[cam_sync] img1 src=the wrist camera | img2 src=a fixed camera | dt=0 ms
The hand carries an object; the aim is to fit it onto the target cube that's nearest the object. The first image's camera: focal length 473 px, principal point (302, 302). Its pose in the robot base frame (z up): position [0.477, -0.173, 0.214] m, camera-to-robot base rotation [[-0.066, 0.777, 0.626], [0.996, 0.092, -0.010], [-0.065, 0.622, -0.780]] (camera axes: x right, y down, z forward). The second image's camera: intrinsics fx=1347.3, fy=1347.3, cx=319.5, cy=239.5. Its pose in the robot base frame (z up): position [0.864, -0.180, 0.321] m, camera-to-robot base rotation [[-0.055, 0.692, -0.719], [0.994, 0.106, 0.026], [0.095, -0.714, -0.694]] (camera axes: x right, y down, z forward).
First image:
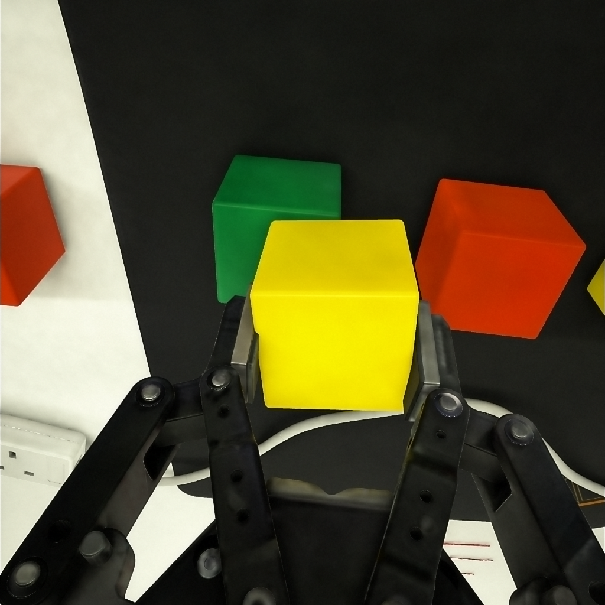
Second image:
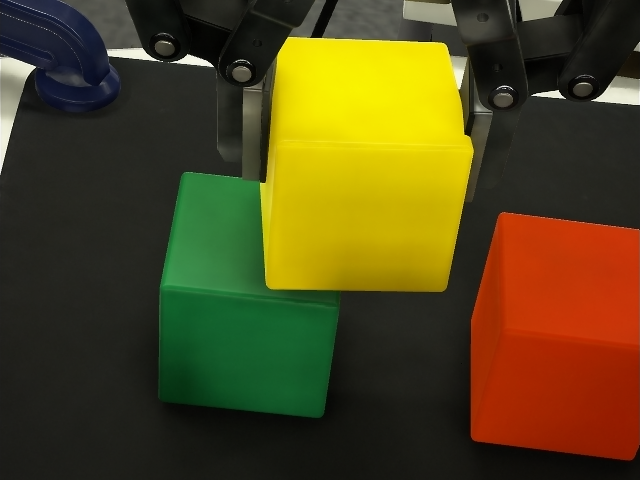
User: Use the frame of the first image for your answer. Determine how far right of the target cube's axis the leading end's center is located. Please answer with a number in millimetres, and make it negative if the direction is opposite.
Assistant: +25.9
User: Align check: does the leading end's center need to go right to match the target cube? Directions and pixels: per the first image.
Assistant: No
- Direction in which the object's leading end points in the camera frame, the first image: [0.08, -0.58, 0.81]
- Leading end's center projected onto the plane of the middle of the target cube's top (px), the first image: (337, 268)
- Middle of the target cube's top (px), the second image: (257, 235)
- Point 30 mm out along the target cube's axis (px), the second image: (264, 155)
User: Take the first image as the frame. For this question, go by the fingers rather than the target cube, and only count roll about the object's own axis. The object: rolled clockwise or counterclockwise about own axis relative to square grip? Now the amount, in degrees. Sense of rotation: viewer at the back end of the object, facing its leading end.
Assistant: Counterclockwise, 7°
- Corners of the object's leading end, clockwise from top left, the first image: (270, 219), (403, 217), (395, 324), (280, 323)
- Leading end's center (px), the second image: (349, 233)
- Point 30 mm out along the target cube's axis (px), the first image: (264, 309)
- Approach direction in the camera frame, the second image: [-0.09, 0.71, 0.69]
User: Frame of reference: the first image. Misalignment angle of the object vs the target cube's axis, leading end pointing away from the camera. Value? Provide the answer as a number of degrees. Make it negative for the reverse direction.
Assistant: +3
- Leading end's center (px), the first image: (336, 274)
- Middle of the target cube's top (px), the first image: (274, 263)
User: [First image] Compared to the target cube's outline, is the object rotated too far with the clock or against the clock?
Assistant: against
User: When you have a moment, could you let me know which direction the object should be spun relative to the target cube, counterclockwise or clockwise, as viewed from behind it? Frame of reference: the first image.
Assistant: Clockwise
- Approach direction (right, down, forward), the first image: [0.07, -0.62, 0.78]
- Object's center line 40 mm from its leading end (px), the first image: (335, 338)
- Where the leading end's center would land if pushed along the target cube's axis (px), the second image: (347, 244)
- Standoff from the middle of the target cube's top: 4.4 mm
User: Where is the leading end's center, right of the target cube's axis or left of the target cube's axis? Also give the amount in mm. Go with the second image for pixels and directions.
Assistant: Right, 25.9 mm
